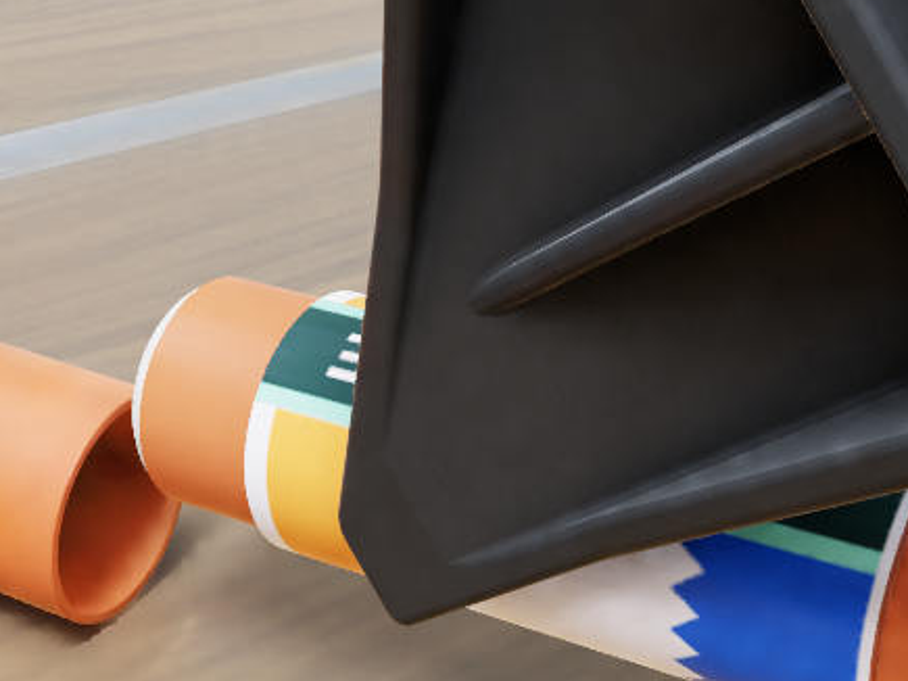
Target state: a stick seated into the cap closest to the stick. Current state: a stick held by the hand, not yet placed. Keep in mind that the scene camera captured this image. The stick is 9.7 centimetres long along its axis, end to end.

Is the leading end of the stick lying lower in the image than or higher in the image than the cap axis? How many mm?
15.3 mm higher
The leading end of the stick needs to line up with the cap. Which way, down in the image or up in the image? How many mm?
15.3 mm down
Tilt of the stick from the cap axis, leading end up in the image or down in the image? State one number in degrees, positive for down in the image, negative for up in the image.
1
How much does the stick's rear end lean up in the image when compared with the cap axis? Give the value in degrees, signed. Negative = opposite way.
1
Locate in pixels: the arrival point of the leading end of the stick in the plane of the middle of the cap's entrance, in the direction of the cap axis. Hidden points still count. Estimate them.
(134, 366)
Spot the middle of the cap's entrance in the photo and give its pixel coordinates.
(123, 509)
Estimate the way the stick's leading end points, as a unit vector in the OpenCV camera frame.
[-0.84, -0.23, 0.50]
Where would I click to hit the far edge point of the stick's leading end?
(246, 406)
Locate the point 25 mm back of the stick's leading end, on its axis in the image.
(390, 440)
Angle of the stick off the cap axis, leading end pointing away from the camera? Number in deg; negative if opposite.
7
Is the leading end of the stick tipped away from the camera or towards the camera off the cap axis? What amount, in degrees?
7 deg away
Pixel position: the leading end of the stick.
(193, 385)
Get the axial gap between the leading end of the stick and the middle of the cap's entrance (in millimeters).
7.6
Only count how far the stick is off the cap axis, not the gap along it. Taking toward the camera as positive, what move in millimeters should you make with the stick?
-8.2 mm
